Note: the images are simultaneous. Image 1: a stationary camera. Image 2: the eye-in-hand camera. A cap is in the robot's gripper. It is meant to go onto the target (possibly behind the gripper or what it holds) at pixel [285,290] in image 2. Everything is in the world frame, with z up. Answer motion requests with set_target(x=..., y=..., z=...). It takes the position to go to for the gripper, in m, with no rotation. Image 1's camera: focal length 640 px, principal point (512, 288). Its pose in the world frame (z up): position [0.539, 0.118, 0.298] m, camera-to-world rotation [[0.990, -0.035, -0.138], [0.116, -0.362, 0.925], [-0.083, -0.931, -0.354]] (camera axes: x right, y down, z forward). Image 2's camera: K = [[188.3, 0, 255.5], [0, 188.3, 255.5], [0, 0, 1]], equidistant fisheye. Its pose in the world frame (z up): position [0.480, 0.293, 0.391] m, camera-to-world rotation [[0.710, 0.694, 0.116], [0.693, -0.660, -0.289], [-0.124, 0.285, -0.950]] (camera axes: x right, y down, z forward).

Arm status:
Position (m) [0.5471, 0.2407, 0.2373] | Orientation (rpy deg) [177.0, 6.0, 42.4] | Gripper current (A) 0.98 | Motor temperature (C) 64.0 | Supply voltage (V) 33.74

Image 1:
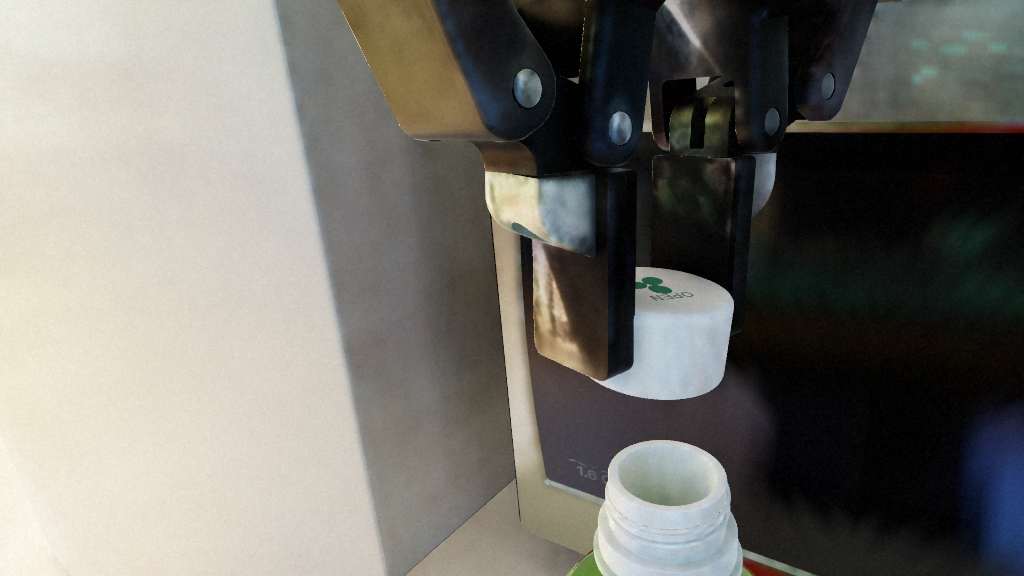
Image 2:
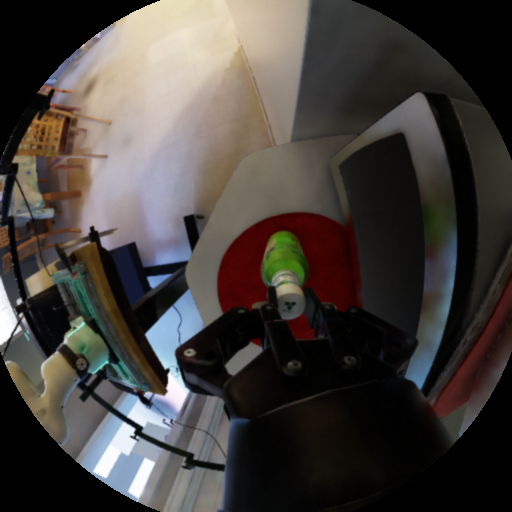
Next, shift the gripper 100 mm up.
set_target(x=0.5471, y=0.2407, z=0.3373)

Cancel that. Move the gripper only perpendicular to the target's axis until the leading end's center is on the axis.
set_target(x=0.5504, y=0.2363, z=0.2373)

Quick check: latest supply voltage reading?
33.74 V
